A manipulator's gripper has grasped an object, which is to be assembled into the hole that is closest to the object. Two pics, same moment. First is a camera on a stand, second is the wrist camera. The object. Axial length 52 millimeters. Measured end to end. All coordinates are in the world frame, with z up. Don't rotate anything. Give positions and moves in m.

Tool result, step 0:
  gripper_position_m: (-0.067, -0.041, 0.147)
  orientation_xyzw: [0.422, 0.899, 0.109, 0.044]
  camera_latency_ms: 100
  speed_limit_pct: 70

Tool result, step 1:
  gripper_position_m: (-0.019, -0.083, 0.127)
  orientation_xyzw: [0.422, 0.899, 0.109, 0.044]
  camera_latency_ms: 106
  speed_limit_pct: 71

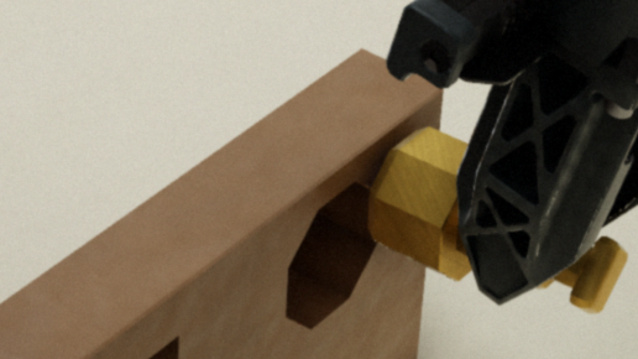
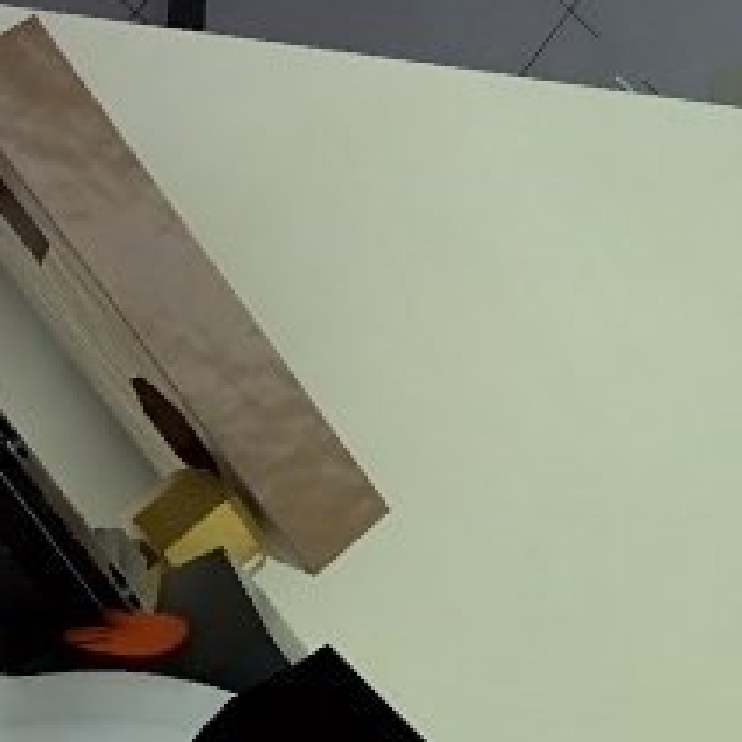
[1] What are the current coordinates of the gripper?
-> (-0.019, -0.083, 0.127)

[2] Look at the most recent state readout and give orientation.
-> [0.422, 0.899, 0.109, 0.044]
